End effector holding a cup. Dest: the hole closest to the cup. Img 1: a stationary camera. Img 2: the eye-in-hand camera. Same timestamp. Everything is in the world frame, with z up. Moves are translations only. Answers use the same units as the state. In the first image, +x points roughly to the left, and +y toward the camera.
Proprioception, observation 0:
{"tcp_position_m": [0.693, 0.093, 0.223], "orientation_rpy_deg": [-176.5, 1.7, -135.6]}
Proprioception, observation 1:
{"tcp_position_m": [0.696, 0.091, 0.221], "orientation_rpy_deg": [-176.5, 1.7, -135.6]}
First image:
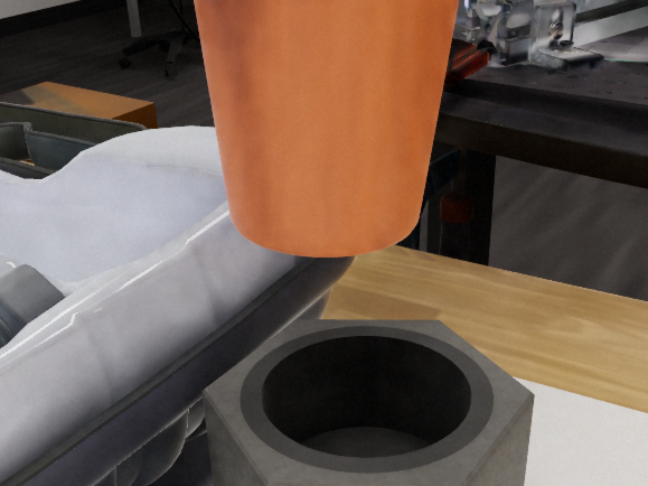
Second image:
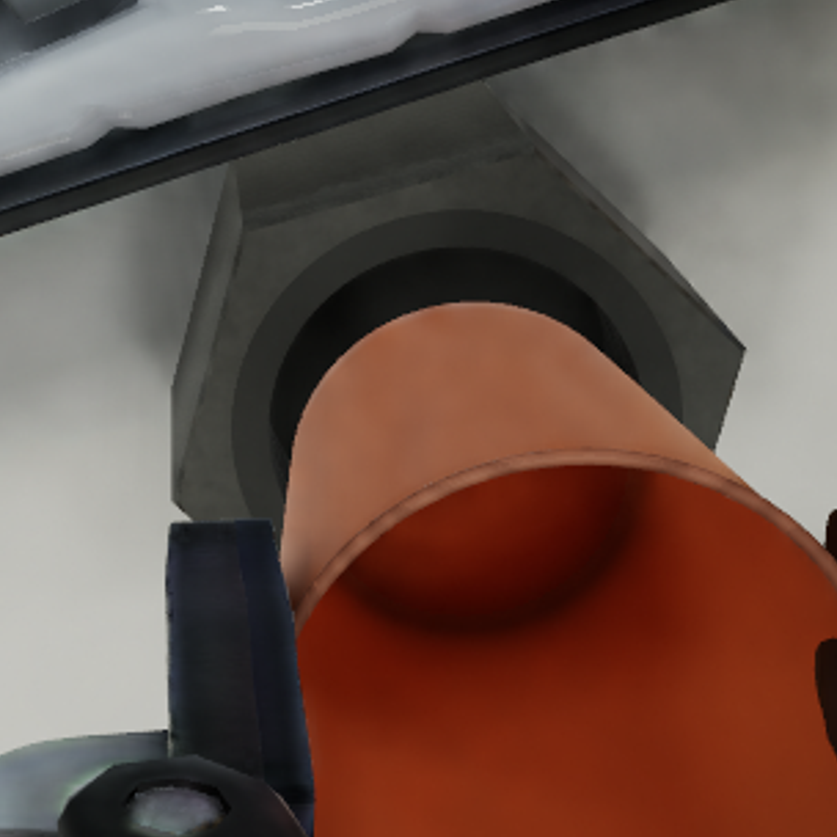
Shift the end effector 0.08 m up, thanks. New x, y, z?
[0.696, 0.091, 0.301]
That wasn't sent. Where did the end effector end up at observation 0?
[0.693, 0.093, 0.223]
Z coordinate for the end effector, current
0.221
